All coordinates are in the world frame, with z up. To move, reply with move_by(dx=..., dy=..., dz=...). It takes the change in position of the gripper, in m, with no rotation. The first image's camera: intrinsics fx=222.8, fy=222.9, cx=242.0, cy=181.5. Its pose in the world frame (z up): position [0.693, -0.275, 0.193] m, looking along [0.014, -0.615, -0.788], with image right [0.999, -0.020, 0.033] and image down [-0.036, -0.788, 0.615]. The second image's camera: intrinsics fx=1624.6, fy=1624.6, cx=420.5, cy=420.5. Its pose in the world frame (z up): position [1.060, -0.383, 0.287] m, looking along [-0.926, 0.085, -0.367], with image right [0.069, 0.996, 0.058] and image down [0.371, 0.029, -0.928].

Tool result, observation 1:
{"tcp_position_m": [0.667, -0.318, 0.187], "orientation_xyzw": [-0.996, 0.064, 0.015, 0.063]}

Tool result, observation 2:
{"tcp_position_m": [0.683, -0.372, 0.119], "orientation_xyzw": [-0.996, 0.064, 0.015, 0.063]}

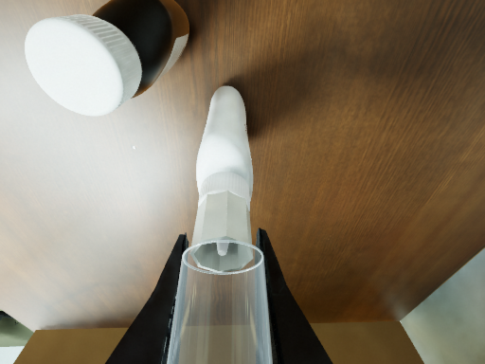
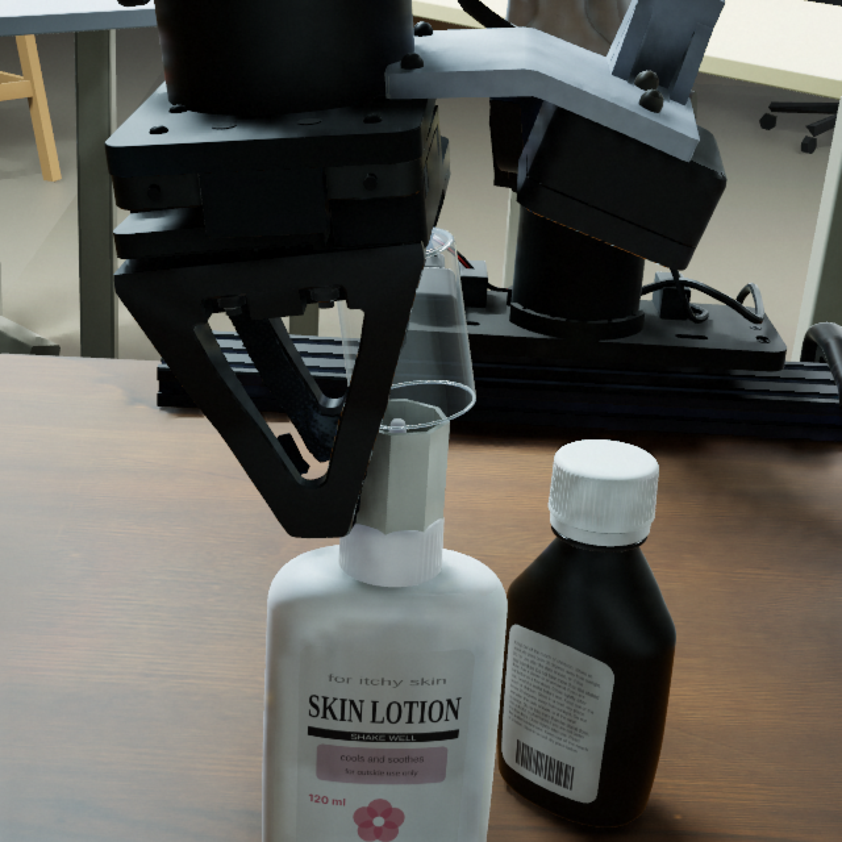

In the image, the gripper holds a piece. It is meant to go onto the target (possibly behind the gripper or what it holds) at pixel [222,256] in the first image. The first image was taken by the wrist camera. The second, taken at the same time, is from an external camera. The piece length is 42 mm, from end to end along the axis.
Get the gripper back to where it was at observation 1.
move_by(dx=-0.016, dy=0.054, dz=0.068)
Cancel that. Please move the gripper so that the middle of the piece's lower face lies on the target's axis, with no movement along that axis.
move_by(dx=-0.001, dy=-0.004, dz=0.000)
